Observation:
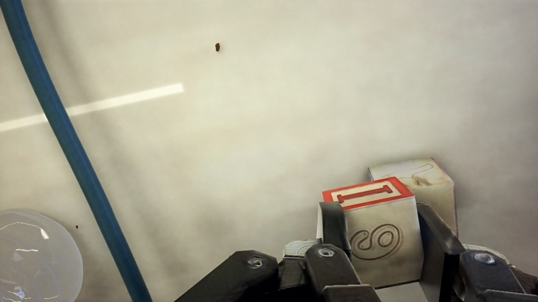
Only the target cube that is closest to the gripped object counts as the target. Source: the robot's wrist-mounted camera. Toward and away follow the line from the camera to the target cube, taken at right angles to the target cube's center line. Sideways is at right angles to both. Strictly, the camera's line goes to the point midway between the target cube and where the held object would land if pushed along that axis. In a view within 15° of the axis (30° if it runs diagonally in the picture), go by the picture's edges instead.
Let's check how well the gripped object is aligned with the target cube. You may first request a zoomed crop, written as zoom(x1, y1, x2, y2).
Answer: zoom(200, 12, 490, 302)
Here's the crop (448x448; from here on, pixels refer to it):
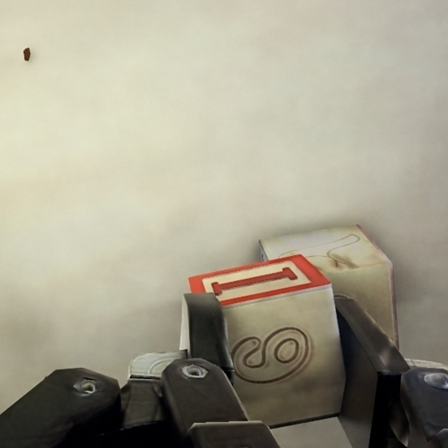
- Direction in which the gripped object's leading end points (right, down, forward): [0.04, -0.16, 0.99]
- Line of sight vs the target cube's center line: 31 degrees

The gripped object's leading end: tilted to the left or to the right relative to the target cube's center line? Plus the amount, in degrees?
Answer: Left, 4 degrees

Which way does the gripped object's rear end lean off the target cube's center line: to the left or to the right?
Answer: Right
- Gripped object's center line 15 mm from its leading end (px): [264, 340]

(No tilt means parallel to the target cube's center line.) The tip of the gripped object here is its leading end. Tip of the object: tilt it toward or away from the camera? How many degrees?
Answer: Toward, 8°

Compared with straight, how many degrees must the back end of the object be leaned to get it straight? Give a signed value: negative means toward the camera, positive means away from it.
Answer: +8°
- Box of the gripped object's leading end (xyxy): [187, 253, 320, 386]

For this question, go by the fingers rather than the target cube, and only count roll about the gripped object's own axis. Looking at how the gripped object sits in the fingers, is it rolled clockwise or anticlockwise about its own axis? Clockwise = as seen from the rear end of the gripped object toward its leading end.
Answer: Anticlockwise

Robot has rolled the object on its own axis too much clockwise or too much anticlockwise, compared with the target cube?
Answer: anticlockwise

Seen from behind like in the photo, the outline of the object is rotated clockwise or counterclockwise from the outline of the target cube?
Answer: counterclockwise
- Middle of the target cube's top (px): [340, 323]
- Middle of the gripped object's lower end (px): [253, 321]
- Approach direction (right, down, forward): [0.04, -0.31, 0.95]
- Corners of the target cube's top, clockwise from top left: [276, 279], [394, 262], [401, 365], [289, 380]

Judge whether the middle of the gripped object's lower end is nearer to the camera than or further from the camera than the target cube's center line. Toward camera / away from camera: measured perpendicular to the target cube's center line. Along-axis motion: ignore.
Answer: Nearer
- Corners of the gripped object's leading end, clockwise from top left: [187, 275], [301, 253], [320, 366], [208, 386]
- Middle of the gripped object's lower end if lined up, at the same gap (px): [346, 333]
